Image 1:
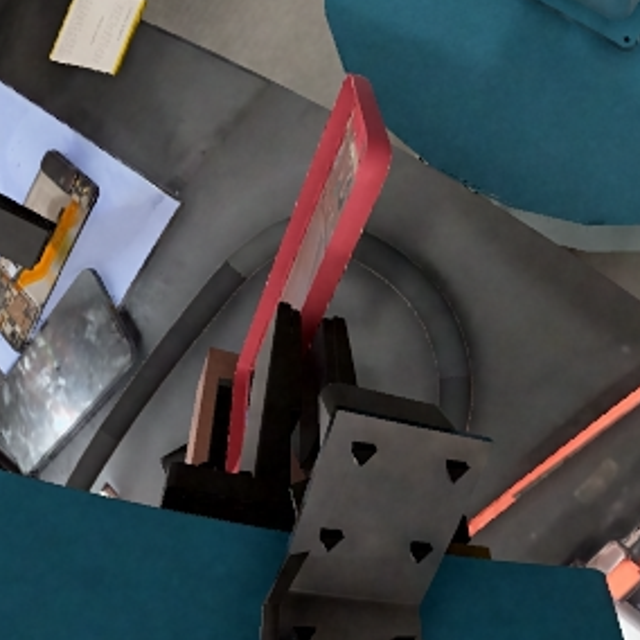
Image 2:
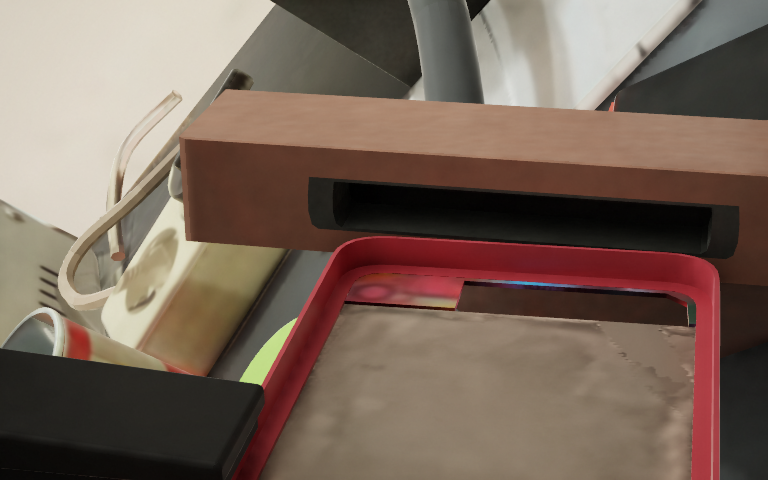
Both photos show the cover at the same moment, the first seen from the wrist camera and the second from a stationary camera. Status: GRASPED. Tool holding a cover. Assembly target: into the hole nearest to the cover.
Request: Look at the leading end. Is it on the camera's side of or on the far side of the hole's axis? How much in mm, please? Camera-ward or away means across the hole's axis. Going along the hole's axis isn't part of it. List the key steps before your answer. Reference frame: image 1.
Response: Image 1: leading end at (237, 430), hole at (221, 448)
Image 2: leading end at (527, 260), hole at (517, 217)
Let g be the gap along the axis, d the offset away from image 1's camera, and s the offset to the right in image 1
s ≈ 3.8 mm
In image 1 it looks 9.7 mm out along the axis: 0.63 g + 0.78 d - 0.01 s = 9.7
In image 2 it looks 4.5 mm across the axis (right is positive): 1.0 d + 0.1 s = 4.5
Solving: g = 10.4 mm, d = 4.1 mm
Final answer: far side, 4.1 mm

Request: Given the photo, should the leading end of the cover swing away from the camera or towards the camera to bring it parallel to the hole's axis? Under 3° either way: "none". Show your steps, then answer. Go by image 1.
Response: If it were straight, the cover would be seen about 41° from end-on
It's seen about 42° from end-on
Its tail end leans 42 - 41 = 1° away from the camera, so its leading end points towards the camera
Final answer: none

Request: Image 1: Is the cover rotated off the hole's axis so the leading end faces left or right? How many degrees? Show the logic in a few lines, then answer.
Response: Leading end at (237, 430)
50 mm back along its center line: (270, 347)
If it were straight, that would be at (268, 348)
The difference has a component of 1.3 px right
At about 2.65 px/mm, that's 1.3 / 2.65 = 0.5 mm
Its tail end leans asin(0.5 / 50) = 1° that way, so its leading end points left
Final answer: left, 1°
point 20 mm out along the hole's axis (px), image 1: (231, 419)
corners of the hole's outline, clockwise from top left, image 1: (218, 384), (238, 389), (225, 522), (201, 518)
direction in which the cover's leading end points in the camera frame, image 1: [-0.33, 0.72, 0.61]
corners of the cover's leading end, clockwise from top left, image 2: (365, 234), (696, 253), (693, 287), (366, 267)
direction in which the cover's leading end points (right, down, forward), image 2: [0.19, -0.40, 0.90]
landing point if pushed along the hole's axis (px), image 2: (533, 239)
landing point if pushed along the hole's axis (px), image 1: (231, 444)

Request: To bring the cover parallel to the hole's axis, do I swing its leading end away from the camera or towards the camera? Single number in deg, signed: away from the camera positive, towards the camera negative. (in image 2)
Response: 0
